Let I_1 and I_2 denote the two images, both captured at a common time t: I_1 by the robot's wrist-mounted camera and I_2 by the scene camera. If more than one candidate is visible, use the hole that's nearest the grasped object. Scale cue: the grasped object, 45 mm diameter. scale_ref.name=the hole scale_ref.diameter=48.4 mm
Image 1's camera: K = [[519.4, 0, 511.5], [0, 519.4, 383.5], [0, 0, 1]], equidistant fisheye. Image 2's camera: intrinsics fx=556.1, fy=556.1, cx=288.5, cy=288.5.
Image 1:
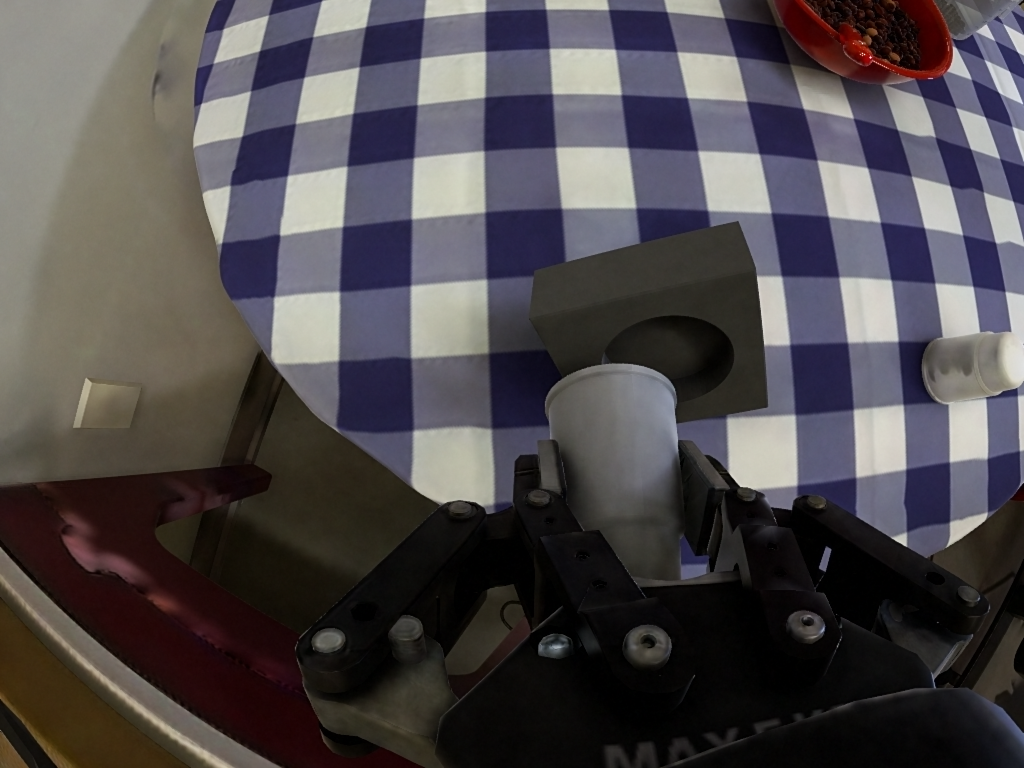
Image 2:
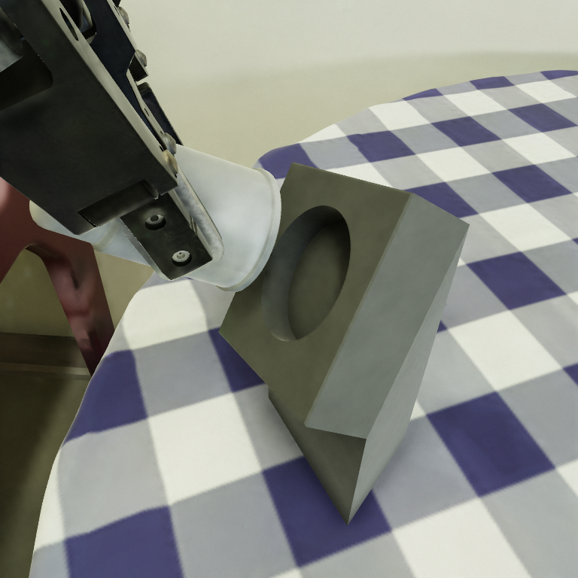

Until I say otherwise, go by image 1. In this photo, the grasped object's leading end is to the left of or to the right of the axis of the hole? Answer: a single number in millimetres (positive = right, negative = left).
-21

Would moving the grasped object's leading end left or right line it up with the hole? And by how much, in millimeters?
right, 21 mm

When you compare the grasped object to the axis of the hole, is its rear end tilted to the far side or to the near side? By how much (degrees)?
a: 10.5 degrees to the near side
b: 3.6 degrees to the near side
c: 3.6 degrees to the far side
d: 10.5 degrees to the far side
c

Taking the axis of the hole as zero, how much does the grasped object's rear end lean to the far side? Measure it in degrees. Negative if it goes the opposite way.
3.6

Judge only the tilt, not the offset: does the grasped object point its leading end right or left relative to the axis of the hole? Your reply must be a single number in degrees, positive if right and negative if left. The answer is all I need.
-3.7

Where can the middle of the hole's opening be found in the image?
(668, 364)

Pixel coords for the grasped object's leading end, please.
(610, 403)

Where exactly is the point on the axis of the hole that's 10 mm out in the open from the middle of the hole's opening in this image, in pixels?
(670, 386)

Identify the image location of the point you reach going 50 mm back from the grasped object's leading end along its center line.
(621, 544)

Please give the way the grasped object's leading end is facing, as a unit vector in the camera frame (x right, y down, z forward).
[0.03, -0.82, 0.58]

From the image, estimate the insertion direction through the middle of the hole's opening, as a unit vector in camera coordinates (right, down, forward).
[0.11, -0.78, 0.61]

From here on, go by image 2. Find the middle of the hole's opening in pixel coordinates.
(301, 272)

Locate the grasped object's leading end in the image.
(244, 230)

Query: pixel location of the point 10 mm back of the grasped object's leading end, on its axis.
(220, 223)

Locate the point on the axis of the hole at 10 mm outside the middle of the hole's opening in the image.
(278, 263)

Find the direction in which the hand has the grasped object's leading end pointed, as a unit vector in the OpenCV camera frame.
[0.80, 0.20, 0.57]

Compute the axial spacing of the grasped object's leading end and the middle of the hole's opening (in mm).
16 mm

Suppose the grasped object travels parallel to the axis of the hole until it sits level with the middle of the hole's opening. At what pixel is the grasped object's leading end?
(280, 245)

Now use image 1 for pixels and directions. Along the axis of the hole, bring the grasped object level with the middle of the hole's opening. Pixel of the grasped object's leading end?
(610, 367)
